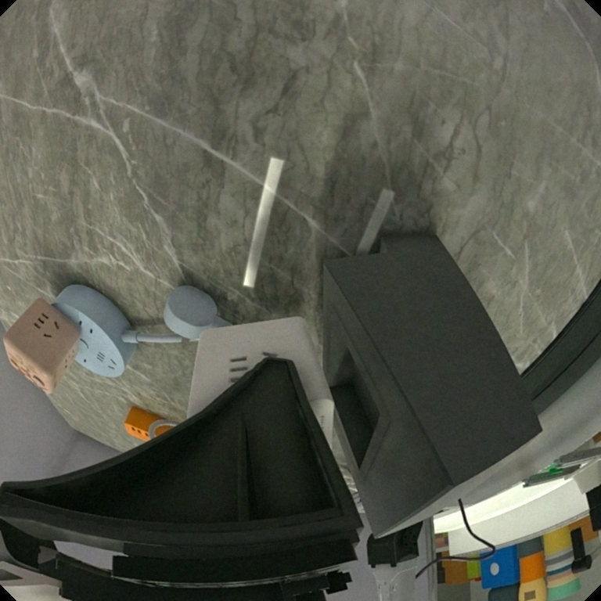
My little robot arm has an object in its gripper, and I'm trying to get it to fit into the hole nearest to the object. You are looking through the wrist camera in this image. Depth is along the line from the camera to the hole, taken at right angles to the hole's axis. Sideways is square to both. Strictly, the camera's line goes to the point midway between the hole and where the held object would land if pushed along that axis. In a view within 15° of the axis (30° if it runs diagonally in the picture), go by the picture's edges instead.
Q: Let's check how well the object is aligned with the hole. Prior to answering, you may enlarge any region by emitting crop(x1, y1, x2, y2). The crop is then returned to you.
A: crop(170, 180, 500, 510)
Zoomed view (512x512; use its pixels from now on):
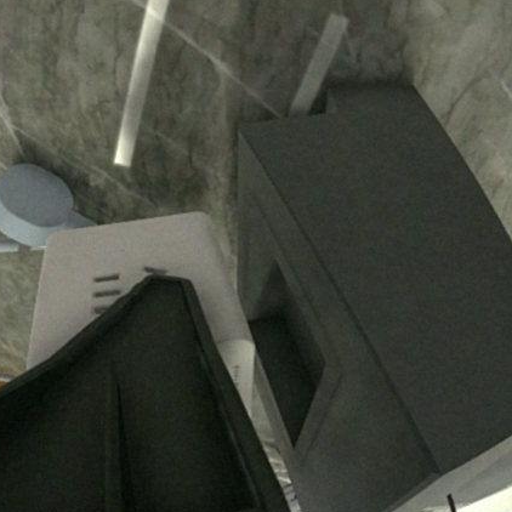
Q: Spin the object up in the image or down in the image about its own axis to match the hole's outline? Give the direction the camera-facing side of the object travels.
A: Down
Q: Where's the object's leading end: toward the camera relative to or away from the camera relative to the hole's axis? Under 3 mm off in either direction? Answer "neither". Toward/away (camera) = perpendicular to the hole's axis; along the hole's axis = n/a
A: Away
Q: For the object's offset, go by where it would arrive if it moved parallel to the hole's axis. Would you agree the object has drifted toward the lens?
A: No
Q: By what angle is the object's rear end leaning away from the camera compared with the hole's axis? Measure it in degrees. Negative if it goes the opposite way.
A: 1
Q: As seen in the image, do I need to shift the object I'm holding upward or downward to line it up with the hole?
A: downward
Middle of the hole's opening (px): (274, 337)
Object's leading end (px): (231, 326)
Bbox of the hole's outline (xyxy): [245, 209, 326, 450]
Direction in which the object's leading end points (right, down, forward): [0.98, -0.14, 0.12]
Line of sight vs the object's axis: 82°
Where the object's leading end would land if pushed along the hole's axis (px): (264, 318)
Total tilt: 2°
